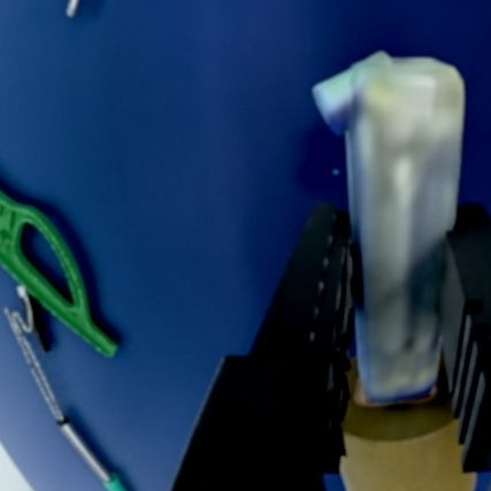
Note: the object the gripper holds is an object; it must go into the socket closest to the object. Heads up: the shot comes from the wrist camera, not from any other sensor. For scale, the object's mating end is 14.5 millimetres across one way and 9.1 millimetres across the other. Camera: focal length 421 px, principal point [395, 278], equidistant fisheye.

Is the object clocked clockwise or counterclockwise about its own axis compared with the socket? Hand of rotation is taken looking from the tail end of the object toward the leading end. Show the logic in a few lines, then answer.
Across its leading end, its midline runs from [365, 393] to [427, 383]
Matched to the socket, that would run from [365, 388] to [428, 388]
So it's rolled about 12° counterclockwise
Answer: counterclockwise

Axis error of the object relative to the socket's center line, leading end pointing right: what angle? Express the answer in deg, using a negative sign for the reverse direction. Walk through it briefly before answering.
Leading end at [397, 388]
50 mm back along its center line: [400, 144]
If it were straight, that would be at [359, 133]
The difference has a component of 35.4 px right
At about 6.9 px/mm, that's 35.4 / 6.9 = 5.1 mm
Its tail end leans asin(5.1 / 50) = 6° that way, so its leading end points left
Answer: -6

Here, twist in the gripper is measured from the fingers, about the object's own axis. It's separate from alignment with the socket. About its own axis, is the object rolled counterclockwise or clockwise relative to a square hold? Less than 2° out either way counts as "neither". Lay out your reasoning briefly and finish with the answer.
Across its leading end, its midline runs from [365, 393] to [427, 383]
Square in the fingers, that would run from [365, 388] to [428, 387]
So it's rolled about 10° counterclockwise
Answer: counterclockwise

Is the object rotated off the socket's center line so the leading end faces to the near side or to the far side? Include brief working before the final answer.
If it were straight, the object would be seen about 51° from end-on
It's seen about 39° from end-on
Its tail end leans 51 - 39 = 12° to the near side, so its leading end points to the far side
Answer: far side

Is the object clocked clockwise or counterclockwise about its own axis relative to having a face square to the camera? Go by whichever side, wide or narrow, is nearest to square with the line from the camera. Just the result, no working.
counterclockwise

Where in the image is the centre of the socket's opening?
[396, 386]

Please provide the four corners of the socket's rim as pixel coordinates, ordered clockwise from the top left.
[361, 374], [432, 368], [435, 398], [358, 404]

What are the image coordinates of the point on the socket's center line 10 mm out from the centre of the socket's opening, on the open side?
[390, 347]

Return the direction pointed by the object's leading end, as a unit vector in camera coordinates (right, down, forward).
[-0.01, 0.80, 0.59]

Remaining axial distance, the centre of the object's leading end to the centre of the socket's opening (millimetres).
1.4 mm

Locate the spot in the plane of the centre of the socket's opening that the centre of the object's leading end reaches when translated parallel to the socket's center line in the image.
[398, 393]
